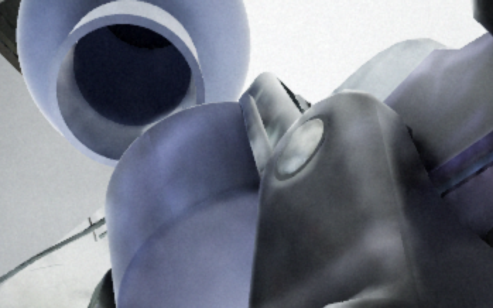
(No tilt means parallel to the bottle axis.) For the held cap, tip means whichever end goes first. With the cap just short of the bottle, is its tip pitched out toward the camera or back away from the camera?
Out toward the camera
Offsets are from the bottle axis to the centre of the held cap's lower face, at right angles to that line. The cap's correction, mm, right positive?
-18.0 mm
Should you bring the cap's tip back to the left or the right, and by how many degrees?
The right, 9°
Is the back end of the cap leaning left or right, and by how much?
Right, 9°
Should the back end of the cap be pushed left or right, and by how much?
Left, 9°
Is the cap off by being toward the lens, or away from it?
Away from the lens, 11.6 mm.
